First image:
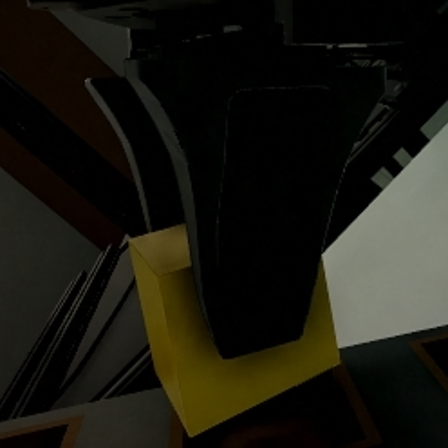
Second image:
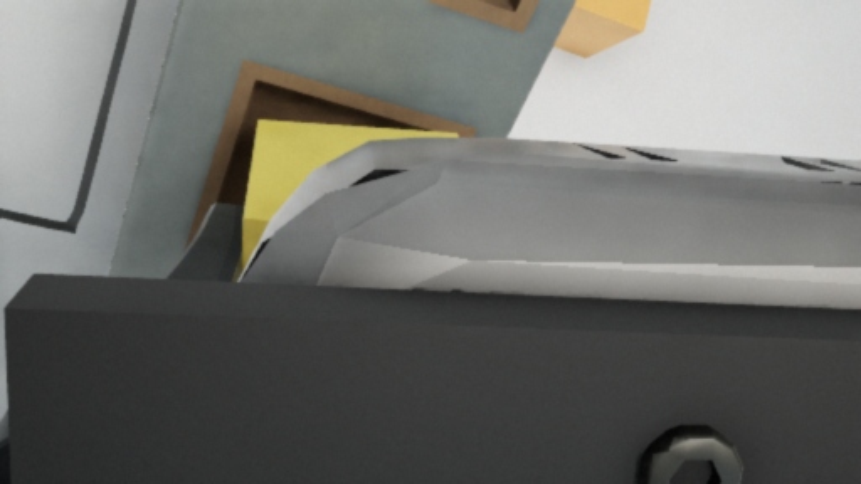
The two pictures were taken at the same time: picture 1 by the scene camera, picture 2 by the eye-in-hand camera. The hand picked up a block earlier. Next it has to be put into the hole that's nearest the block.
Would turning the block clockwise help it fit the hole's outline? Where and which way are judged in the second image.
Yes.
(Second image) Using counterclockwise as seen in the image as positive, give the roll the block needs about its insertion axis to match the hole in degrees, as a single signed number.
-14
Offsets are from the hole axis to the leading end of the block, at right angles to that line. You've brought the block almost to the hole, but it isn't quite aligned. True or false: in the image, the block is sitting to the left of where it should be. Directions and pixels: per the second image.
False
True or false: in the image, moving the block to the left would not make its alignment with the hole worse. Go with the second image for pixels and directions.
True
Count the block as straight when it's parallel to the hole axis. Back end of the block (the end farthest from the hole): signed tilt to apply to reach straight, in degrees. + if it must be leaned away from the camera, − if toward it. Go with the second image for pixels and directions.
7°
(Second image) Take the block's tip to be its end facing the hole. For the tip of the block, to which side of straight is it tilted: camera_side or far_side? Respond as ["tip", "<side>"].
["tip", "far_side"]
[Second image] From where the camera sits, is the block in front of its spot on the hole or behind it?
in front
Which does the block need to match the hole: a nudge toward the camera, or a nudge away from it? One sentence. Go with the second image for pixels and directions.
It needs a nudge away from the camera.
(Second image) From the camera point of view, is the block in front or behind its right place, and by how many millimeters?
In front, 3.7 mm
